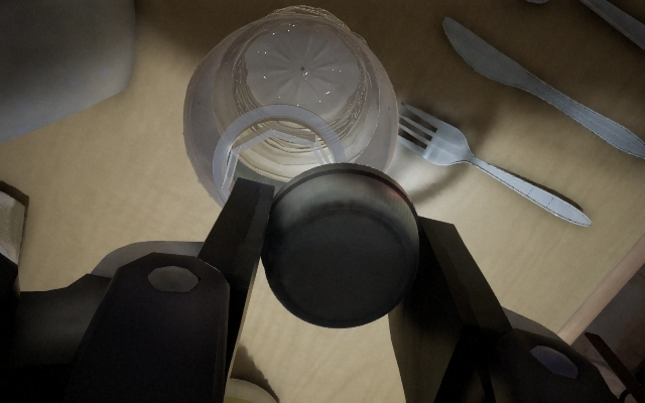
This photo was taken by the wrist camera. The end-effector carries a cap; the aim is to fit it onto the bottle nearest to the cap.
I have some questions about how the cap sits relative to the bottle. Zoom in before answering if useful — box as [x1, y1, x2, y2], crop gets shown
[150, 20, 470, 340]
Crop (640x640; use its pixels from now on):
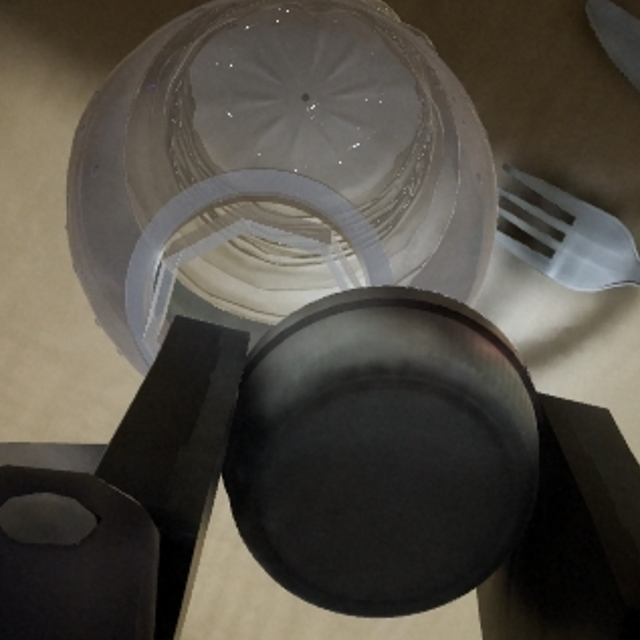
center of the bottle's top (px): (256, 331)
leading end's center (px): (379, 435)
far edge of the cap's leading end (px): (371, 567)
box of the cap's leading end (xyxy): [222, 285, 537, 566]
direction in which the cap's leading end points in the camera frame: [0.00, -0.40, 0.91]
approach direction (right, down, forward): [-0.02, -0.38, 0.92]
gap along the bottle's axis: 16.2 mm
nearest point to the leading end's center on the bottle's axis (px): (244, 392)
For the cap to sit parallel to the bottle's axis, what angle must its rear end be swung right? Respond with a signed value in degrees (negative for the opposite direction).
0.9
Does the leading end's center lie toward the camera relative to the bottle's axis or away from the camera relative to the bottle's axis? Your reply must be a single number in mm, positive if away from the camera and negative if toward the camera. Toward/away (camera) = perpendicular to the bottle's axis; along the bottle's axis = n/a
3.9
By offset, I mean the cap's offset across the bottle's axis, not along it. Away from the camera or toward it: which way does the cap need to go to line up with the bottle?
toward
